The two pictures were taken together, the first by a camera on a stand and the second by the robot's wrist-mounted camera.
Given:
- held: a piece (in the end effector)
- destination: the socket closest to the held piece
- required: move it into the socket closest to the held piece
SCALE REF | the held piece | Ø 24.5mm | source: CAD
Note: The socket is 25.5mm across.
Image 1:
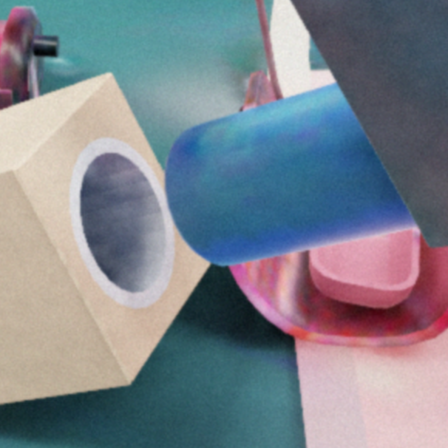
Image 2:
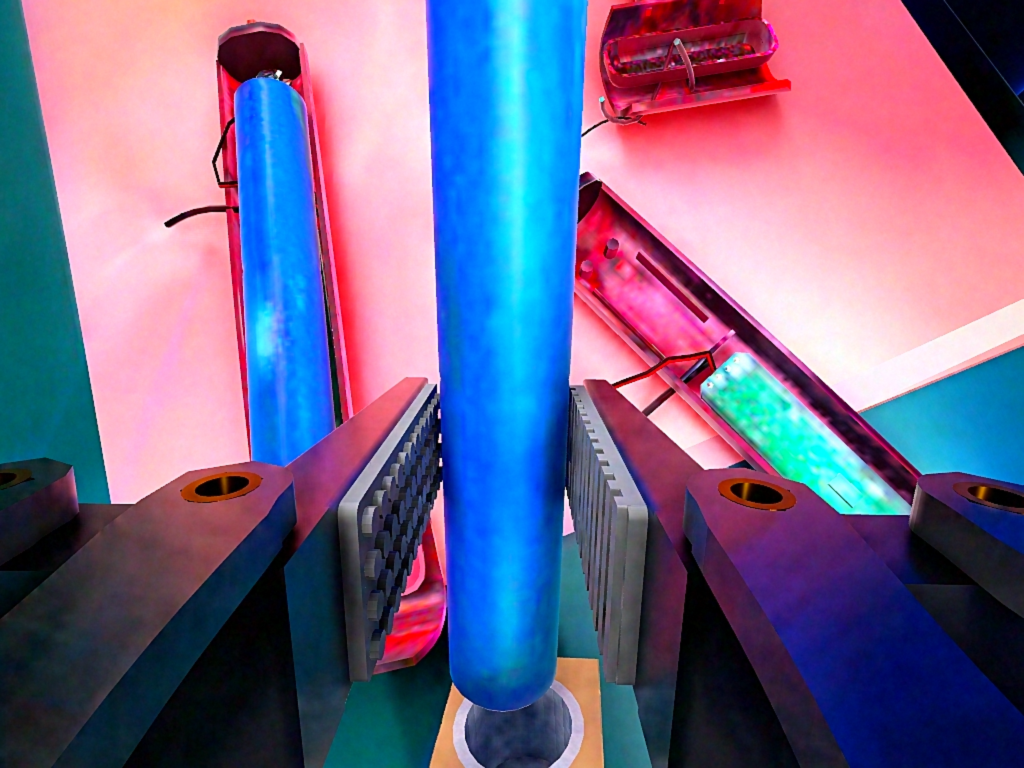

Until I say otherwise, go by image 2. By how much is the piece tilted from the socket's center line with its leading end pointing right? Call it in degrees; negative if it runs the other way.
-4
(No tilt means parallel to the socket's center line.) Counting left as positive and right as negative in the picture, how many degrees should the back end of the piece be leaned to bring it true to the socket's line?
4°
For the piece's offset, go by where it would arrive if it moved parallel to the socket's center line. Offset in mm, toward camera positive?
-0.8 mm
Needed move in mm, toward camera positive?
0.8 mm
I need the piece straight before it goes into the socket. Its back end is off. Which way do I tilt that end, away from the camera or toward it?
Away from the camera.
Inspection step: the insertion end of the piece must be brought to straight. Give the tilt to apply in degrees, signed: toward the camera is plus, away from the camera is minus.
3°
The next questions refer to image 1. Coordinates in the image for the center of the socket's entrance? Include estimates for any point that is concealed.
(124, 221)
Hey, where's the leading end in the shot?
(203, 197)
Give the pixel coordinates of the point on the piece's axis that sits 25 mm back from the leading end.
(328, 165)
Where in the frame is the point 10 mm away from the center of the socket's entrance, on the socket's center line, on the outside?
(170, 210)
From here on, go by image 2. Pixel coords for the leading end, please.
(503, 668)
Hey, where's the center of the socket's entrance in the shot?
(518, 723)
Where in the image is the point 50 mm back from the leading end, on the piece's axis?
(504, 476)
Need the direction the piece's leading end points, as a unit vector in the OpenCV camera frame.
[-0.01, 0.95, 0.31]
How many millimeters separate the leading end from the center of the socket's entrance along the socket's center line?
15.6 mm
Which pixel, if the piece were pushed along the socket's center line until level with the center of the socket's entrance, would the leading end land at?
(507, 721)
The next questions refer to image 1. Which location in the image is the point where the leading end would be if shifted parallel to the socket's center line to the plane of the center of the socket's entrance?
(130, 215)
